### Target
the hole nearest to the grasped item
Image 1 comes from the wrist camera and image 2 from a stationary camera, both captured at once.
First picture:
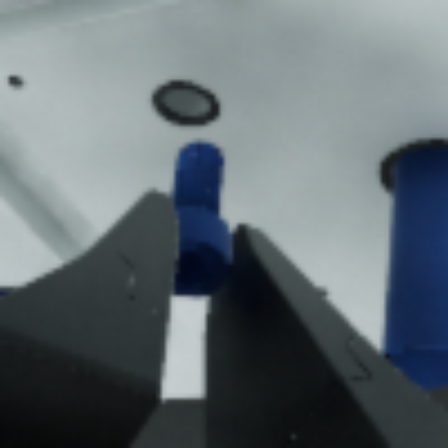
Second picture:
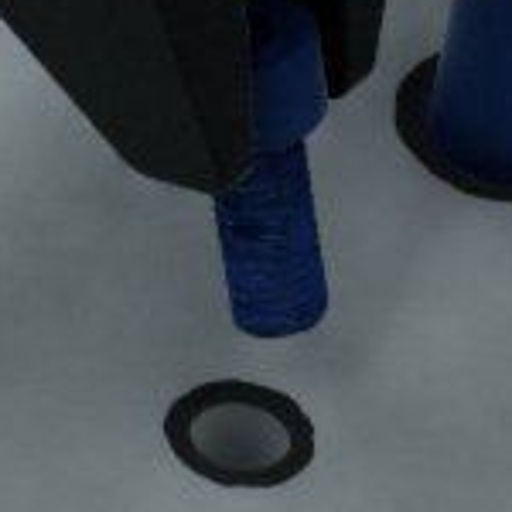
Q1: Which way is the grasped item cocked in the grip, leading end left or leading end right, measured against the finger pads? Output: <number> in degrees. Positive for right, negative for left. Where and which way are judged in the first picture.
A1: -0.4
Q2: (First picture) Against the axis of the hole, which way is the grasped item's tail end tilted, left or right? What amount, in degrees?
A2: right, 3.1 deg
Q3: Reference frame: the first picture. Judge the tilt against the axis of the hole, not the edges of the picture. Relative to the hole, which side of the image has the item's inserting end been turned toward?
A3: Left
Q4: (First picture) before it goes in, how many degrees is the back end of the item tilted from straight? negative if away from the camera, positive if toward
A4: +17.2°
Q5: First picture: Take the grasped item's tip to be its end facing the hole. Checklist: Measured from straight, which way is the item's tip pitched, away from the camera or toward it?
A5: The tip is pitched 17.2° away from the camera.
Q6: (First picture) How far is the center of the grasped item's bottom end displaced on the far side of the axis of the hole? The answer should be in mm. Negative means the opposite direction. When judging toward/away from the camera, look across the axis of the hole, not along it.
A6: 0.3
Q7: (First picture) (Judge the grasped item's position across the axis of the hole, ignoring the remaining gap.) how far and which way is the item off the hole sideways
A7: 4.5 mm right
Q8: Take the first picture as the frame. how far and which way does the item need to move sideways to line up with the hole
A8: 4.5 mm left
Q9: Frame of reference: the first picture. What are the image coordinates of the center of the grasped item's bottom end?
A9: [200, 159]
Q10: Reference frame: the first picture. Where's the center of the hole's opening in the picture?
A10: [185, 104]
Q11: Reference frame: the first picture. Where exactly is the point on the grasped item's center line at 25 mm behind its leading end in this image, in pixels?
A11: [190, 254]
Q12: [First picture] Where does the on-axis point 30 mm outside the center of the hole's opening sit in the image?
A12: [155, 244]
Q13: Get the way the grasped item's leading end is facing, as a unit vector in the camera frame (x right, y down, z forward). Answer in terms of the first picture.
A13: [0.08, -0.49, 0.87]
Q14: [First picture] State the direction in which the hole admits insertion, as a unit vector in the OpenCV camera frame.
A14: [0.17, -0.71, 0.68]
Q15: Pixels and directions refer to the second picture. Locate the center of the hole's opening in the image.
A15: [240, 433]
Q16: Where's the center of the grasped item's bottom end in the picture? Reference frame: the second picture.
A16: [281, 313]
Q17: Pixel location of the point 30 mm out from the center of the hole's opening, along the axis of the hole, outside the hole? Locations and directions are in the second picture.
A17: [286, 183]
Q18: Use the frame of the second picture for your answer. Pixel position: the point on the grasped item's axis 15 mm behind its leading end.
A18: [259, 168]
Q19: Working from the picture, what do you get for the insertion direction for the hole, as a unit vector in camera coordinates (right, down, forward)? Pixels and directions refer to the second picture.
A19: [-0.06, 0.66, 0.75]
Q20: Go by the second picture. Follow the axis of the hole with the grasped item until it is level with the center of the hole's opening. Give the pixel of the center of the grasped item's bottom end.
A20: [264, 401]
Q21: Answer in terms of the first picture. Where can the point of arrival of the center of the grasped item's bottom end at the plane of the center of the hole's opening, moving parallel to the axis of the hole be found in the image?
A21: [210, 110]
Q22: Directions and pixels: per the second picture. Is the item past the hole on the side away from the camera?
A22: Yes
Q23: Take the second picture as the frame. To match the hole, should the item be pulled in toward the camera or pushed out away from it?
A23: Pulled in
